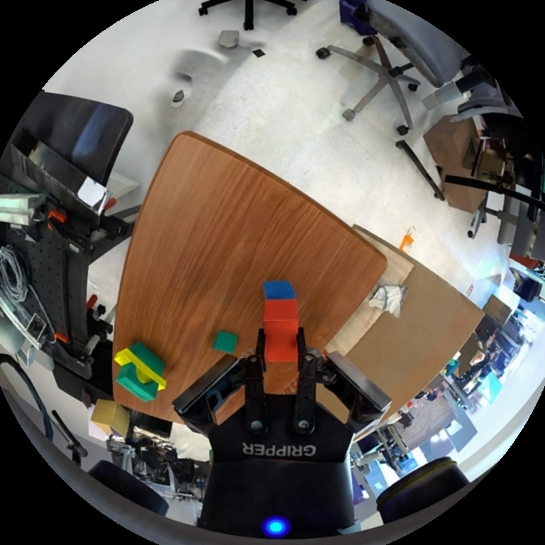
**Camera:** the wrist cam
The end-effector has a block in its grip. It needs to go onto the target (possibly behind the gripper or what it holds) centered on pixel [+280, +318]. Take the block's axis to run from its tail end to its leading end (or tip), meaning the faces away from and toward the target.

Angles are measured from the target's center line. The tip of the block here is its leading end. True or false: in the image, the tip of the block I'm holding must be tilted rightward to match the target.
False
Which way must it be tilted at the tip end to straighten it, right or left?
left
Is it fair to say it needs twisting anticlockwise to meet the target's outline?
No
